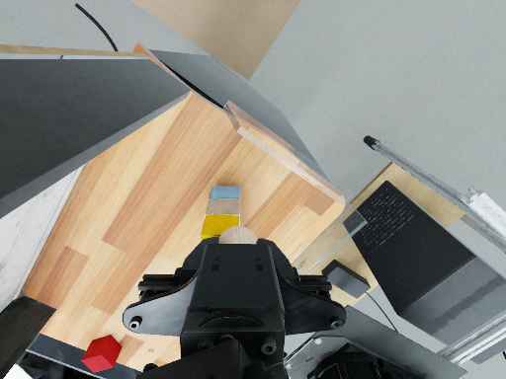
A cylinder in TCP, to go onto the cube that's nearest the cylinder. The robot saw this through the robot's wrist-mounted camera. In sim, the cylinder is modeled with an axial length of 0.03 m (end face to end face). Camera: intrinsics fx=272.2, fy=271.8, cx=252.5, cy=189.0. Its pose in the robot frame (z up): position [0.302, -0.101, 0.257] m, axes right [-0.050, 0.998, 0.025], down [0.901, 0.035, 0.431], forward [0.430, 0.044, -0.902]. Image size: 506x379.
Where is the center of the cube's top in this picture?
(219, 250)
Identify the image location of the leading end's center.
(238, 243)
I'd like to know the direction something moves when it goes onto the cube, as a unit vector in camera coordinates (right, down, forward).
[-0.02, -0.43, 0.90]
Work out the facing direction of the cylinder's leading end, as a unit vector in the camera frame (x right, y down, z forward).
[-0.05, -0.25, 0.97]
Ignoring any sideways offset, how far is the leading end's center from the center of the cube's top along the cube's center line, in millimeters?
6 mm
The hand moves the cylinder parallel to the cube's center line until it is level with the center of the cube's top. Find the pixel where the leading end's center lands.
(238, 238)
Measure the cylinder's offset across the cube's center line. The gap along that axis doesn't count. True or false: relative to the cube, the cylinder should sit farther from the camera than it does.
True
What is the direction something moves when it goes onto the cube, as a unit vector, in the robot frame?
[0.00, 0.00, -1.00]
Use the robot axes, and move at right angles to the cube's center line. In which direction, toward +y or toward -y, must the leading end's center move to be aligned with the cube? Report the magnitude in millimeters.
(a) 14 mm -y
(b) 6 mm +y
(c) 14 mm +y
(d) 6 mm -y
a
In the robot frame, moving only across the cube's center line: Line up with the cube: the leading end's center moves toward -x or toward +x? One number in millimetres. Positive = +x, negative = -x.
11
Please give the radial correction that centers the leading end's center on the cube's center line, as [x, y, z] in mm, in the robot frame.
[11.0, -14.1, 0.0]
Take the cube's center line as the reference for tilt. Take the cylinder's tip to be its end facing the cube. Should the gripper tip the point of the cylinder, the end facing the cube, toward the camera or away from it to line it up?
Toward the camera
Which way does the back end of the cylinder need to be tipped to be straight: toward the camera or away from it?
The back end needs to be tipped away from the camera.
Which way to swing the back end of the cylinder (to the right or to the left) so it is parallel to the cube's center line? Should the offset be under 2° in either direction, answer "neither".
neither
